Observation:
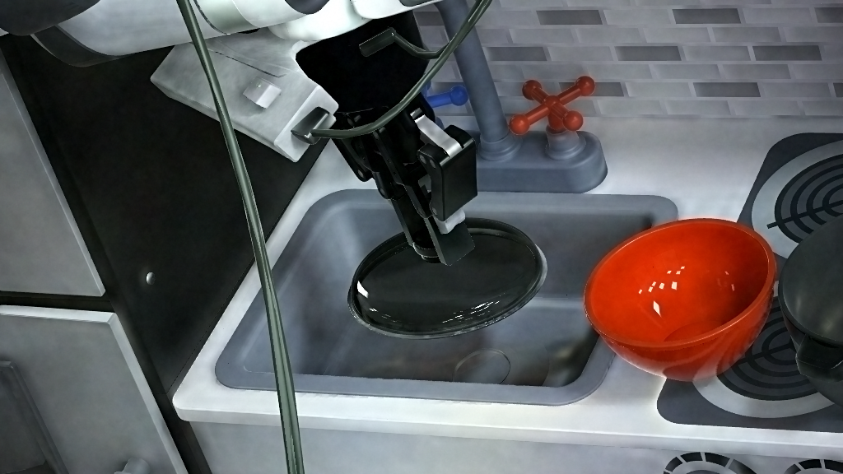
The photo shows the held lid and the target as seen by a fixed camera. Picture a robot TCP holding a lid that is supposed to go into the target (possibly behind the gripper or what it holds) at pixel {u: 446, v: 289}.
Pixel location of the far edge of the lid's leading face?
(429, 237)
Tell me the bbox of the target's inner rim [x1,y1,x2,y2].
[232, 202, 659, 388]
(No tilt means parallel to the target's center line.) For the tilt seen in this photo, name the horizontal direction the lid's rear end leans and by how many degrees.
Right, 6.2°
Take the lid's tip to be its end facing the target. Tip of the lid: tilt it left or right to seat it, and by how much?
Right by 6.2°
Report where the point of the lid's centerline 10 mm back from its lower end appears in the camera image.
(444, 271)
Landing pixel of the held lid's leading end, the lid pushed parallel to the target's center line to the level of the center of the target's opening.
(452, 299)
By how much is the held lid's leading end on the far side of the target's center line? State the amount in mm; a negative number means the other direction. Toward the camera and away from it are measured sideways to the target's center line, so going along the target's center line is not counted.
-11.0
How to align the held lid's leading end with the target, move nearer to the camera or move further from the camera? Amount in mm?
11.0 mm further
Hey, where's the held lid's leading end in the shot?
(447, 285)
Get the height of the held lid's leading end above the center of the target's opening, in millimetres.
11.4
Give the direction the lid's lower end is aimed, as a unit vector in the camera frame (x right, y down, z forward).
[0.19, 0.85, 0.50]
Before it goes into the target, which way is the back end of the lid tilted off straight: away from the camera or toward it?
The back end is tilted 5.9° away from the camera.
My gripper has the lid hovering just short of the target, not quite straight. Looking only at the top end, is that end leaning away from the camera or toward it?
Away from the camera.
